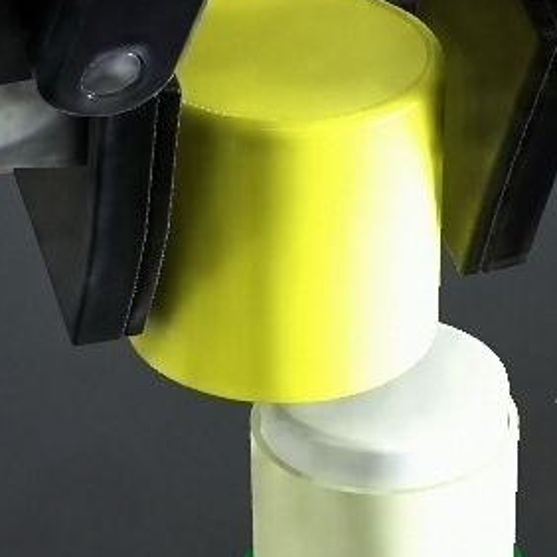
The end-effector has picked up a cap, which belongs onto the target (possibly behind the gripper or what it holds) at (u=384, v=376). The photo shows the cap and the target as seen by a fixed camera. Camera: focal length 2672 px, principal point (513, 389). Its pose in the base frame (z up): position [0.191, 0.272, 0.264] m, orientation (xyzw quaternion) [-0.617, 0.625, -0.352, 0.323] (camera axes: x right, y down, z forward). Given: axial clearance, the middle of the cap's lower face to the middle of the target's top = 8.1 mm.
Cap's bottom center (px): (281, 316)
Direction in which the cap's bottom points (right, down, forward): [-0.05, 0.83, 0.56]
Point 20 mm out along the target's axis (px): (385, 200)
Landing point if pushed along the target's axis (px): (283, 386)
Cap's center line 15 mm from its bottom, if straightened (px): (278, 181)
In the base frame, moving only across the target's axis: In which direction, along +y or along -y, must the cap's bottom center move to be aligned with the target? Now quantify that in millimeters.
10.0 mm -y
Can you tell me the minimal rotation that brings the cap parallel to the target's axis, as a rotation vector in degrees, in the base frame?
[-1, 1, 0]
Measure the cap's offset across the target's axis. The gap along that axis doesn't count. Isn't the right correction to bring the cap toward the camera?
No
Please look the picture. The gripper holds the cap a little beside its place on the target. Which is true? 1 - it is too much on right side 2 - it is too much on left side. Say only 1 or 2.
2
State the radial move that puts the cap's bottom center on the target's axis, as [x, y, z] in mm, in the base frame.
[2.1, -10.0, 0.0]
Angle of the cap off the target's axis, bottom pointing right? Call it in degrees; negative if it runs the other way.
-1.2
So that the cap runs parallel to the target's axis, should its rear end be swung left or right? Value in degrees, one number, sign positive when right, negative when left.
-1.2
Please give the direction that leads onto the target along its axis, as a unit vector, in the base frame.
[0.00, 0.00, -1.00]
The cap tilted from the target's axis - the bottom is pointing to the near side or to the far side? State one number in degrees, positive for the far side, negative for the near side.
1.2
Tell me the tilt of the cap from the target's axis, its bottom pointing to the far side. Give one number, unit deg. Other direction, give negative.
1.2
